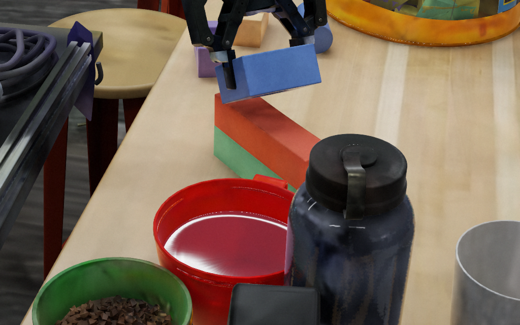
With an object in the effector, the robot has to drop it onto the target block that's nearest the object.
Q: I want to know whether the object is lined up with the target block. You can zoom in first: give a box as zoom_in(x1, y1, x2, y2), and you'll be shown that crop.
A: zoom_in(140, 0, 400, 260)
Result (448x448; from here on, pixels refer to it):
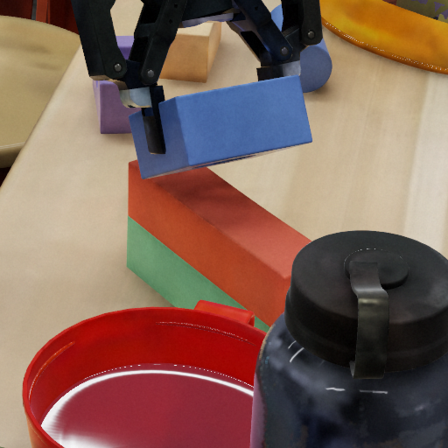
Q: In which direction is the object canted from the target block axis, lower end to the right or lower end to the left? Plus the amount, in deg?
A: 15 degrees right
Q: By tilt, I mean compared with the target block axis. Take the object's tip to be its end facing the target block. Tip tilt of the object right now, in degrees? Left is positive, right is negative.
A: -15°
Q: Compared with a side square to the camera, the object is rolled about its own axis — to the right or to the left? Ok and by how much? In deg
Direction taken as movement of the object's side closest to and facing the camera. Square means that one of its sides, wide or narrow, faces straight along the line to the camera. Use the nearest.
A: 24 degrees right
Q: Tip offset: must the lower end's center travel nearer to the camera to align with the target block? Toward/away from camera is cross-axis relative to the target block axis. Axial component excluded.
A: Yes
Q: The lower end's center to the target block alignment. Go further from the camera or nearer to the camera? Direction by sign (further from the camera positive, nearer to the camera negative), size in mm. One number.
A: -4.5
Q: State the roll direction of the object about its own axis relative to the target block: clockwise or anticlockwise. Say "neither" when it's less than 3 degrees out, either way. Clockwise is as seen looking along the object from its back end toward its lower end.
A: Clockwise
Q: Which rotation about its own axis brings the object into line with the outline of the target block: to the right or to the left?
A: Right
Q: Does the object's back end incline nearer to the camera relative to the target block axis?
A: No
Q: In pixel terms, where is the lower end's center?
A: (225,161)
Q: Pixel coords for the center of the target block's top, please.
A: (228,208)
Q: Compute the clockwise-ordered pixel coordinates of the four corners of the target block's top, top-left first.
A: (126,161), (178,145), (338,258), (284,279)
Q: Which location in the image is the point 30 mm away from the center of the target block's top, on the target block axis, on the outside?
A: (230,162)
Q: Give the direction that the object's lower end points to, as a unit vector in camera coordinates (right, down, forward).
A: [0.20, 0.98, 0.04]
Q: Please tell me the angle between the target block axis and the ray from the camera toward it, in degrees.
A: 59
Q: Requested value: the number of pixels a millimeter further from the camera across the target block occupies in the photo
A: 0.9
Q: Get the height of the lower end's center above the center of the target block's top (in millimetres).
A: 27.7
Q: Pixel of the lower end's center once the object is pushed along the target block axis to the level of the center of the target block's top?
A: (223,203)
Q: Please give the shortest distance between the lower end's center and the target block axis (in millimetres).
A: 5.4
